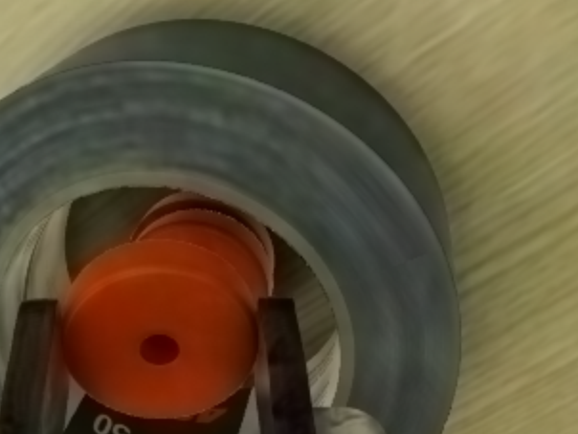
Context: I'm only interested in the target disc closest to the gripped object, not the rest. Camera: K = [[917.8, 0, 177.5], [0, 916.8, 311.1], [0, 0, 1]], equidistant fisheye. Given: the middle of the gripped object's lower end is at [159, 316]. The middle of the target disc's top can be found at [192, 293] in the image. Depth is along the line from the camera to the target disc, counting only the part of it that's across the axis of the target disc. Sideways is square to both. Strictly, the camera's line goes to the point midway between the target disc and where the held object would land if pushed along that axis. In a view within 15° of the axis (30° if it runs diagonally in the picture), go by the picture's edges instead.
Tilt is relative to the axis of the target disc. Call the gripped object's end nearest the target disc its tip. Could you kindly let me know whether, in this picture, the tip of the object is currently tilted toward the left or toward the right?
The tip is tilted toward the left.

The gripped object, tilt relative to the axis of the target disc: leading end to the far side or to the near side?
near side

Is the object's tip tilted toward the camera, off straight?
Yes.

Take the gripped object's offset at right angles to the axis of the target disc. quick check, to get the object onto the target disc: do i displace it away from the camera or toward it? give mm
away from the camera, 14.1 mm

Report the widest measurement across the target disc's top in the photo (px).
150 px

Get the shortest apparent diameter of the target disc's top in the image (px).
132 px

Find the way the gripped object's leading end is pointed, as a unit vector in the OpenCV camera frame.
[-0.01, -0.60, 0.80]

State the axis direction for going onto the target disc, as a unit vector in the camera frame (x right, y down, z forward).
[0.22, -0.45, 0.87]

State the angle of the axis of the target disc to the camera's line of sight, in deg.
29 degrees

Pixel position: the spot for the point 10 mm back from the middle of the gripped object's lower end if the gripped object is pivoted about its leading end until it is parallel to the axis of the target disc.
[146, 340]

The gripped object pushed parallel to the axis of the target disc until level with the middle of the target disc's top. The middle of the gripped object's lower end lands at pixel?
[201, 238]
